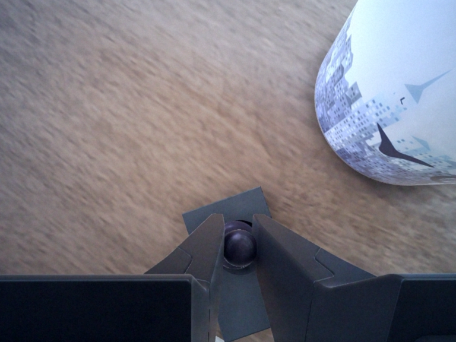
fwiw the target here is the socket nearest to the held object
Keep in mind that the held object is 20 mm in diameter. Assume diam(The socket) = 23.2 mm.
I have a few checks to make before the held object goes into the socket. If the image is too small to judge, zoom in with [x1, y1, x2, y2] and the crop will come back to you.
[170, 200, 270, 300]
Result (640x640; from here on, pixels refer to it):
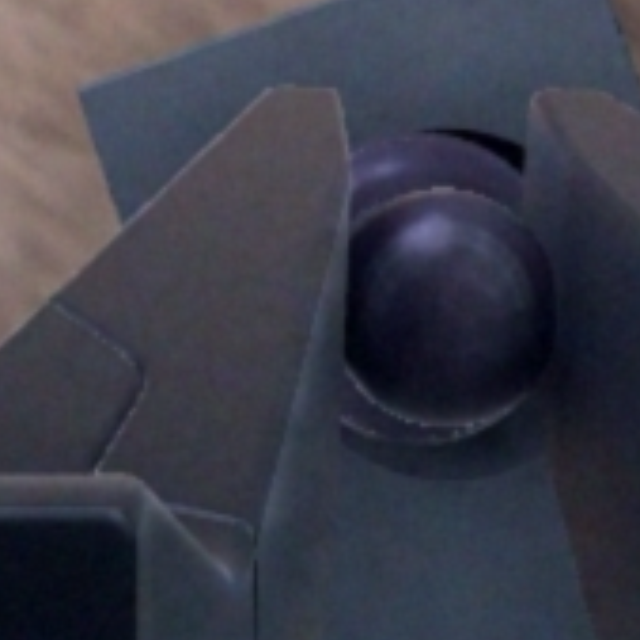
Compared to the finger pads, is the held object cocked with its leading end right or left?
Right
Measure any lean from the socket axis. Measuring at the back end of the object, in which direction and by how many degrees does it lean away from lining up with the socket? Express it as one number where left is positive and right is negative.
-4°
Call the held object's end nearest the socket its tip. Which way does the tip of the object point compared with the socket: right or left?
Left
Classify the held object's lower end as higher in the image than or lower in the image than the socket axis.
Higher
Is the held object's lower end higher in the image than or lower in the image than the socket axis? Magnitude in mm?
1 mm higher
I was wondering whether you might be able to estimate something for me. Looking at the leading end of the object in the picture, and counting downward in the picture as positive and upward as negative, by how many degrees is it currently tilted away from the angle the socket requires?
+7°
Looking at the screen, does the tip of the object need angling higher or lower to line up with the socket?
Higher
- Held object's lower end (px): x=417, y=285
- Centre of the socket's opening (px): x=447, y=303
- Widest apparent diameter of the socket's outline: 353 px
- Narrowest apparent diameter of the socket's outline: 342 px
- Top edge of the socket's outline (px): x=446, y=128
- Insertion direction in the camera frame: [0.04, 0.08, 1.00]
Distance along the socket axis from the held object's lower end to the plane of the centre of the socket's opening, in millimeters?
Unclear when looking along the axis: probably 0 to 11 mm. A look from the side would settle it.
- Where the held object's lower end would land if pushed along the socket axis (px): x=417, y=282
